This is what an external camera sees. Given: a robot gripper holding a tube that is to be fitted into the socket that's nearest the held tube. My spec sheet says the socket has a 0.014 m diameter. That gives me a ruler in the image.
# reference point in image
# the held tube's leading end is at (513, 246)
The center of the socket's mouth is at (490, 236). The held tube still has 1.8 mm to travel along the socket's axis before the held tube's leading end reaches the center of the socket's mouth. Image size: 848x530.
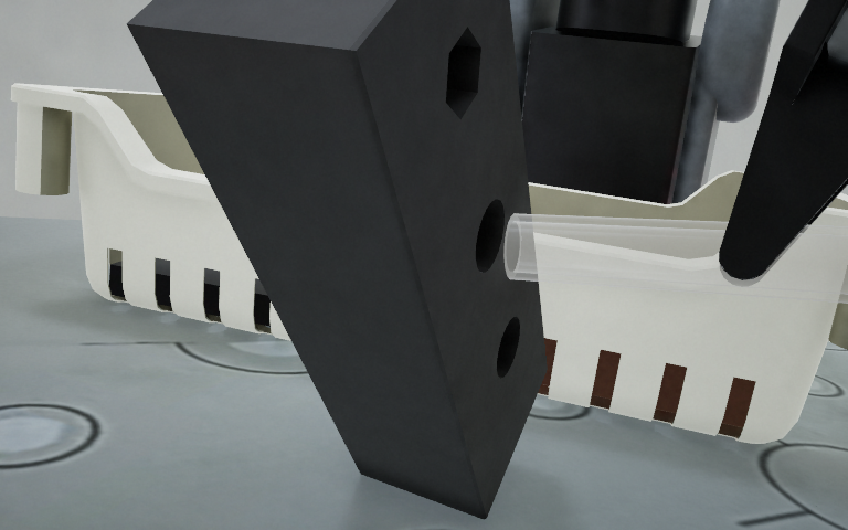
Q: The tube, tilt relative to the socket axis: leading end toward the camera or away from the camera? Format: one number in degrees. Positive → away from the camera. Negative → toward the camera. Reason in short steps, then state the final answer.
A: If it were straight, the tube would be seen about 73° from end-on
It's seen about 75° from end-on
Its back end leans 75 - 73 = 2° away from the camera, so its leading end points toward the camera
=> -2
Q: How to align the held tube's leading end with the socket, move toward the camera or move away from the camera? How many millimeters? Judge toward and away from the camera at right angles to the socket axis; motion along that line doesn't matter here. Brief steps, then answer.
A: Leading end at (513, 246), socket at (490, 236)
Gap along the axis ≈ 1.8 mm
Pushed straight in, it lands at (504, 244)
Its miss has a component of 15.6 px away from the camera
Scale that way ≈ 1.67 px/mm
Offset = 15.6 / 1.67 = 9.3 mm
=> toward, 9.3 mm
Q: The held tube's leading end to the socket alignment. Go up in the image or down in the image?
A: up
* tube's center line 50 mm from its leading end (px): (796, 262)
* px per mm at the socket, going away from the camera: 1.8
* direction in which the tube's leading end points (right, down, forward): [-0.93, -0.06, 0.37]
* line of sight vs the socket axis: 71°
